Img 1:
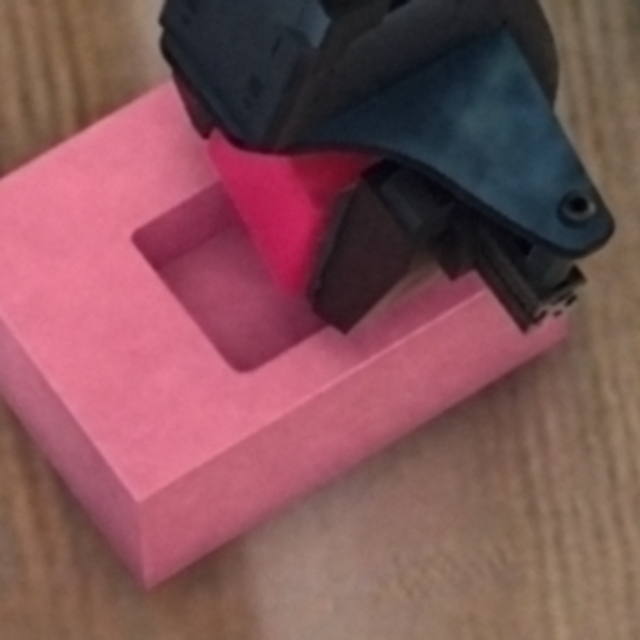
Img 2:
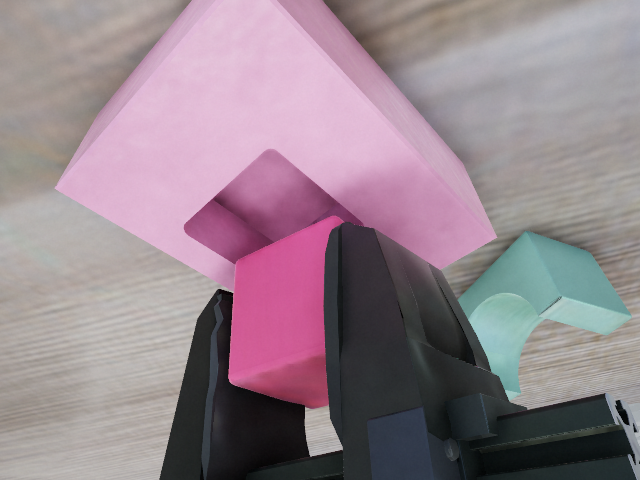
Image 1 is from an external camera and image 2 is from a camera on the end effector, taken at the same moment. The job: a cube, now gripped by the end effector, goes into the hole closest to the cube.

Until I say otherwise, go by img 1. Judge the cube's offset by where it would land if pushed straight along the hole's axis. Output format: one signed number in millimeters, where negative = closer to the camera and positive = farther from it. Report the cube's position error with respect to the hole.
8.4
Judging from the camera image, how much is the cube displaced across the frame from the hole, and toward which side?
9.7 mm toward the right
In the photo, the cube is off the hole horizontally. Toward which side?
The right side
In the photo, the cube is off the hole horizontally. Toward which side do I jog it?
The left side
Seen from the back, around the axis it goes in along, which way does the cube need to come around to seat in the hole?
Counterclockwise
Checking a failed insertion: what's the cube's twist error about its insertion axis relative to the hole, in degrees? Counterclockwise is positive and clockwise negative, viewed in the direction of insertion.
-7°
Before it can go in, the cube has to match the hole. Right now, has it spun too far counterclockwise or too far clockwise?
clockwise
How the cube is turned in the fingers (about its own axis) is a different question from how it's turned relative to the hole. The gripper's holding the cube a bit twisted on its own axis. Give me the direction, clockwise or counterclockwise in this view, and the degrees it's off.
Clockwise, 10°
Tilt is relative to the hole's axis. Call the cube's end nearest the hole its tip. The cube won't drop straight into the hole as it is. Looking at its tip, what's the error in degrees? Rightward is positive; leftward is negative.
-12°
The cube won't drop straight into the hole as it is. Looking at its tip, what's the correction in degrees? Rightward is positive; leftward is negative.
+12°
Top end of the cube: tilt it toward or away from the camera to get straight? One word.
away
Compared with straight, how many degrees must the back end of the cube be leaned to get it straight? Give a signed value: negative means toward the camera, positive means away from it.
+2°
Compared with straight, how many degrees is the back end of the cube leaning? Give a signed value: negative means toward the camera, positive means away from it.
-2°
